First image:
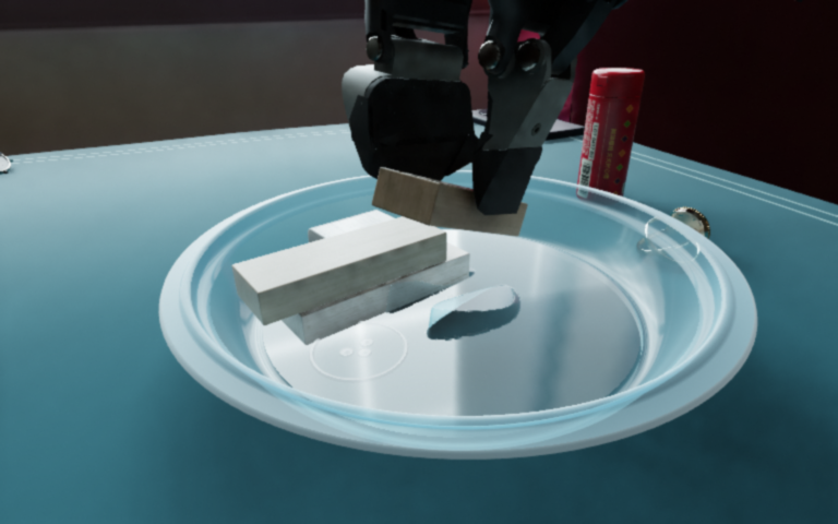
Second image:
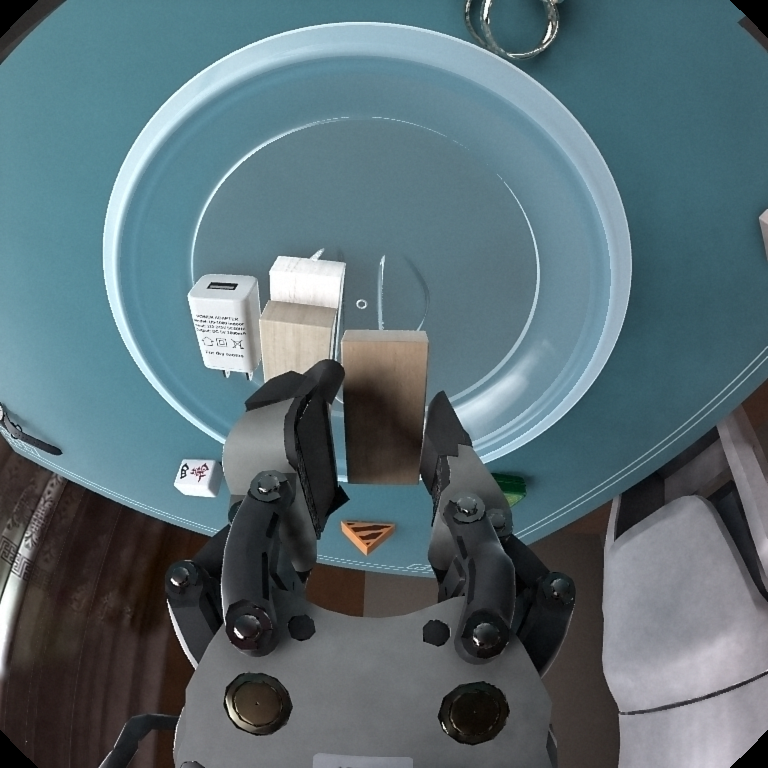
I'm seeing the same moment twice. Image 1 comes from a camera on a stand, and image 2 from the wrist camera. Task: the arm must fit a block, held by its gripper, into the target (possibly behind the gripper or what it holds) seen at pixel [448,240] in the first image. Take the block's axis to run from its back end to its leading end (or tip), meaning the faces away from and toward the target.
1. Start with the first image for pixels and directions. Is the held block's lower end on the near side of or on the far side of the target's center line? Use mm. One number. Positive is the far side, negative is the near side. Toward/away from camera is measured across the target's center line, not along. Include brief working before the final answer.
The first image: leading end at [450, 222], target at [448, 240]
The second image: leading end at [384, 403], target at [354, 349]
Let g be the gap along the axis, d the offset away from the first image's camera, and s the offset to the right in the first image
s ≈ 0.5 mm
In the first image it looks 6.9 mm out along the axis: 0.91 g + 0.41 d = 6.9
In the second image it looks 19.5 mm out along the axis: 0.66 g - 0.5 d - 0.57 s = 19.5
Solving: g = 15.9 mm, d = -18.5 mm
So: -18.5

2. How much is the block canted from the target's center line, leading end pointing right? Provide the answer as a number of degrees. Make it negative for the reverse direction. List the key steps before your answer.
Leading end at [450, 222]
10 mm back along its center line: [456, 197]
If it were straight, that would be at [450, 198]
The difference has a component of 6.4 px right
At about 2.61 px/mm, that's 6.4 / 2.61 = 2.5 mm
Its back end leans asin(2.5 / 10) = 14° that way, so its leading end points left
So: -14

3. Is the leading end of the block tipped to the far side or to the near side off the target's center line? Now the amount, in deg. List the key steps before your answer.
If it were straight, the block would be seen about 68° from end-on
It's seen about 85° from end-on
Its back end leans 85 - 68 = 17° to the far side, so its leading end points to the near side
So: Near side, 17°
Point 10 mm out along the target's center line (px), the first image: [448, 218]
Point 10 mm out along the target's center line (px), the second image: [352, 366]
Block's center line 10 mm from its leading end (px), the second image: [384, 415]
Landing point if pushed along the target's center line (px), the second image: [385, 374]
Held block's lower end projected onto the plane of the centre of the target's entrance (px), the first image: [449, 259]
